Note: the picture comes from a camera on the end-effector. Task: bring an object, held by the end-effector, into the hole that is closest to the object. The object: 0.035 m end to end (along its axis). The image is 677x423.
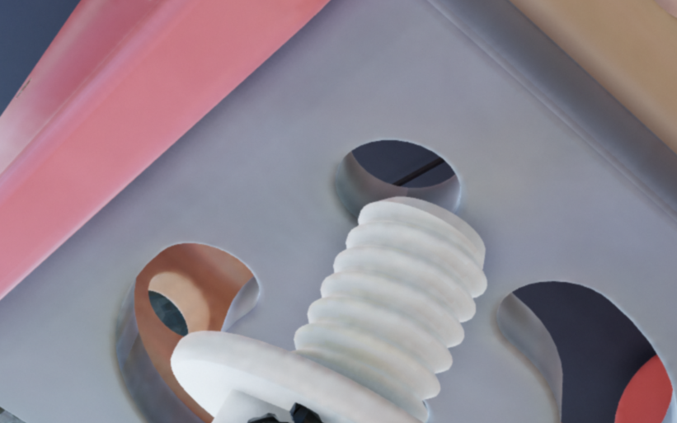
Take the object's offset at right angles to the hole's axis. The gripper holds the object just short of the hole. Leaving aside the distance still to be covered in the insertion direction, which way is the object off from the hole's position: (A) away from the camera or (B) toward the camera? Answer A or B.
B

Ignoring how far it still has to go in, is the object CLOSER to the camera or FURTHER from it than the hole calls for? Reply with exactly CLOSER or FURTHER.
CLOSER

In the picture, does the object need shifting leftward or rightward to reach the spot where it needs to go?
It needs shifting leftward.

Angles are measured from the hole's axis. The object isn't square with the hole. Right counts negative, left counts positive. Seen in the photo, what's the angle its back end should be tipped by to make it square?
-13°

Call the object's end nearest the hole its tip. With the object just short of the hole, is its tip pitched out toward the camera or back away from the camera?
Out toward the camera

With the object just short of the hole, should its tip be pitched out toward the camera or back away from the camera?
Back away from the camera

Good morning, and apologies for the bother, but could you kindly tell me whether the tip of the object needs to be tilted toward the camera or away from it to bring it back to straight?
Away
